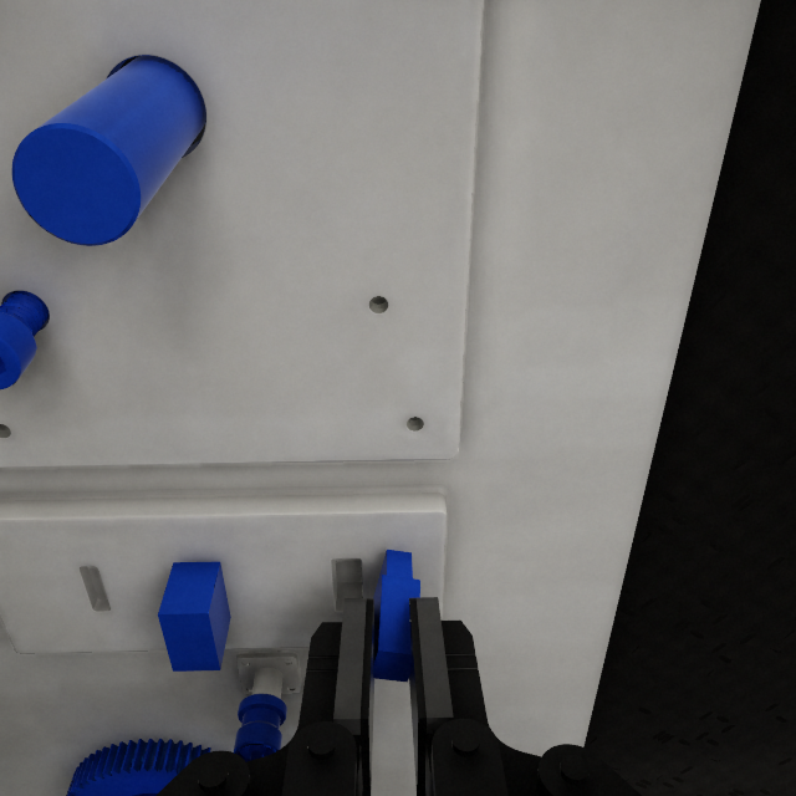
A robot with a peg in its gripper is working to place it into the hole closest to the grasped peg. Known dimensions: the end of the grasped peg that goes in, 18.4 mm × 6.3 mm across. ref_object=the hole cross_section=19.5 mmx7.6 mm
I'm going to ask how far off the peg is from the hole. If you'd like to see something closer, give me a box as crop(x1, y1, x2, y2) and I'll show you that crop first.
crop(280, 520, 520, 760)
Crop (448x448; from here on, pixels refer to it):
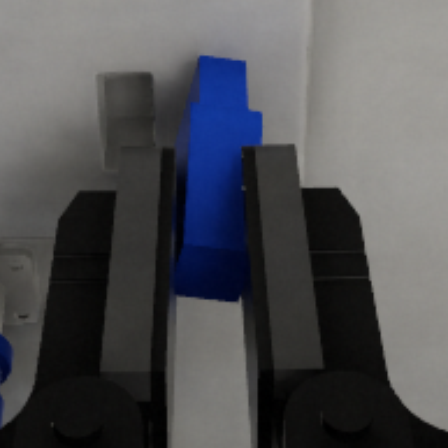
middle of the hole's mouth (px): (126, 123)
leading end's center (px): (209, 106)
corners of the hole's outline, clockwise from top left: (95, 74), (152, 73), (156, 170), (102, 171)
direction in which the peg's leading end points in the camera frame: [-0.02, -0.55, 0.83]
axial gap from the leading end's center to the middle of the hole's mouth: 1.8 mm
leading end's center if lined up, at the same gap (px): (126, 133)
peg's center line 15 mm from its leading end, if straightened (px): (211, 195)
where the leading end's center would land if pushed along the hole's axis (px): (208, 96)

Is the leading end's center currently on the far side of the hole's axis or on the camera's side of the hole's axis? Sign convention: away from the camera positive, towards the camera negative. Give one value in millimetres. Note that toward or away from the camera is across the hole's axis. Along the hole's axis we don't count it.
-5.4

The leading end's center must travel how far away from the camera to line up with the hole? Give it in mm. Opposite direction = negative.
5.4

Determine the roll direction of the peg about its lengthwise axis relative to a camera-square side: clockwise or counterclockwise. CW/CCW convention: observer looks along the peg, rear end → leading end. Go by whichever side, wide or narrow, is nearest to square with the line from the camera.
clockwise

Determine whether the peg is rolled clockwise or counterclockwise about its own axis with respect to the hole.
clockwise

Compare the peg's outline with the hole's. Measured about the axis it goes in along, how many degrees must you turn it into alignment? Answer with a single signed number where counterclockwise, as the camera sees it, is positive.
+12 degrees

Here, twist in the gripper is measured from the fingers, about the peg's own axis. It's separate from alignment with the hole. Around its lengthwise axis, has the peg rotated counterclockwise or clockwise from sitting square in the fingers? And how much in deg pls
12 degrees clockwise
